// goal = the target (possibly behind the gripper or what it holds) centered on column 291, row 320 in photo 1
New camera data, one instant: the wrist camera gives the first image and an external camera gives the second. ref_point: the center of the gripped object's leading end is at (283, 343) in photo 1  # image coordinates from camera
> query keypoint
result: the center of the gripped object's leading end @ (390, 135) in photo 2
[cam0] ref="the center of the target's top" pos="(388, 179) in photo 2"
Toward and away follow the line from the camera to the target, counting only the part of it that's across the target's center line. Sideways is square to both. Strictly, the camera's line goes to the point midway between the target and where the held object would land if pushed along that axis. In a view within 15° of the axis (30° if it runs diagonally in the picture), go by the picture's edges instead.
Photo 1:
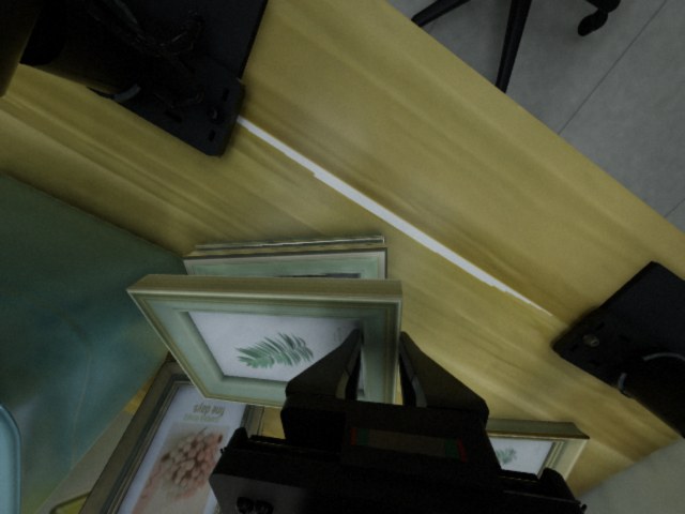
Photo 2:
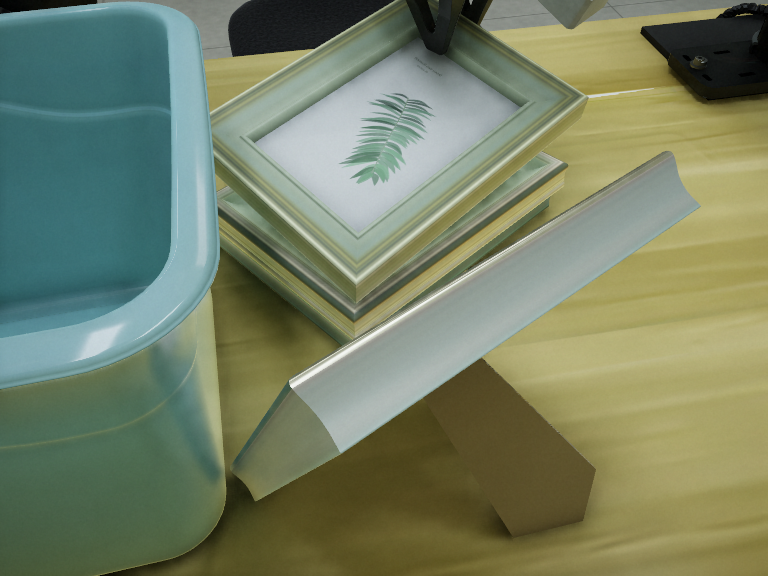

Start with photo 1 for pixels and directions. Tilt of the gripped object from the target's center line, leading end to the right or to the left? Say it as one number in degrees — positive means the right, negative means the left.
1.1
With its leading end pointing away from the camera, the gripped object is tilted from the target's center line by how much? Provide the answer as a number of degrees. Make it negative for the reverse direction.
-13.1
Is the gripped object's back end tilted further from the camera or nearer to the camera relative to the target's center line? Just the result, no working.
Further
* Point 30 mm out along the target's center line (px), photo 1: (282, 340)
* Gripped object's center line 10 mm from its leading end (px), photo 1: (278, 353)
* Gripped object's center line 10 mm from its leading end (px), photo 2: (391, 123)
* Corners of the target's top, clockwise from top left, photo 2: (202, 197), (413, 85), (567, 161), (353, 316)
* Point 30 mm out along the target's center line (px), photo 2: (388, 139)
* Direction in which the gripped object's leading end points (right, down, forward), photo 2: [-0.03, 0.51, 0.86]
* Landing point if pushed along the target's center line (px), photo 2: (391, 178)
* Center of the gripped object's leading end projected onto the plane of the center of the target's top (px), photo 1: (292, 320)
